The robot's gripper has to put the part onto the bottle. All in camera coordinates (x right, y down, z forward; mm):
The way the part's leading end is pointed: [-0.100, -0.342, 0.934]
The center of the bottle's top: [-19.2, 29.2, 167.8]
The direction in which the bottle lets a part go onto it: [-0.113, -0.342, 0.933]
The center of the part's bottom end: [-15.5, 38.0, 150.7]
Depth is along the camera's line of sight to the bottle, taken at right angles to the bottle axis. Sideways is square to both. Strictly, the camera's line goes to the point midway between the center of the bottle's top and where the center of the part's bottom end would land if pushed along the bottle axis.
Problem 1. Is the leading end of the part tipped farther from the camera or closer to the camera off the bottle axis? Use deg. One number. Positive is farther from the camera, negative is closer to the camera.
0.0
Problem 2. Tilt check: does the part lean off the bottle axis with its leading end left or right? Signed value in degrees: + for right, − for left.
0.8
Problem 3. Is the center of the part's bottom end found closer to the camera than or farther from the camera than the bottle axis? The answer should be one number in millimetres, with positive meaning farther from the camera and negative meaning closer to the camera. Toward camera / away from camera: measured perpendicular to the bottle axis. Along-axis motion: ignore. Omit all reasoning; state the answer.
2.3
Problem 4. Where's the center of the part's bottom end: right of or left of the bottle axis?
right
